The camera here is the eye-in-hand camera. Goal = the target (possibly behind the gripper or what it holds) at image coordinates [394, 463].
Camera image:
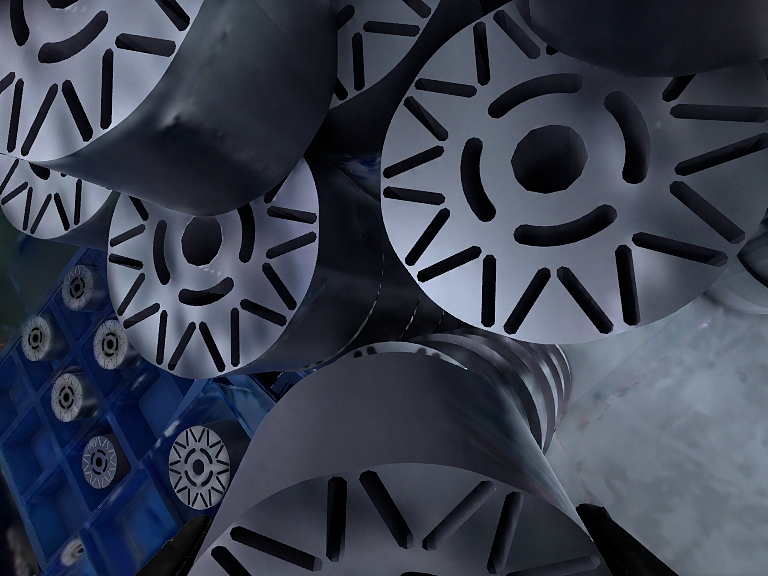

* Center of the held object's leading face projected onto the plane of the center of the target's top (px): (420, 465)
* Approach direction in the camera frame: [0.38, 0.10, 0.92]
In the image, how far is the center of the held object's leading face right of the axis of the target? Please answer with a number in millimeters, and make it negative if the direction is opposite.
8.5
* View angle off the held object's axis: 39°
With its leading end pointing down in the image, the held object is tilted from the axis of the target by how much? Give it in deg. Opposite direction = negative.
-21
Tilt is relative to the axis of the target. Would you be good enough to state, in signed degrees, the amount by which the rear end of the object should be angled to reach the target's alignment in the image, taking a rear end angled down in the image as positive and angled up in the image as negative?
-21°
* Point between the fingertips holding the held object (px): (395, 531)
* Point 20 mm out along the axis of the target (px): (367, 482)
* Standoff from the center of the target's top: 23.0 mm
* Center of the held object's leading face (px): (393, 489)
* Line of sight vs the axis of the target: 26°
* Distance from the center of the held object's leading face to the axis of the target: 8.5 mm
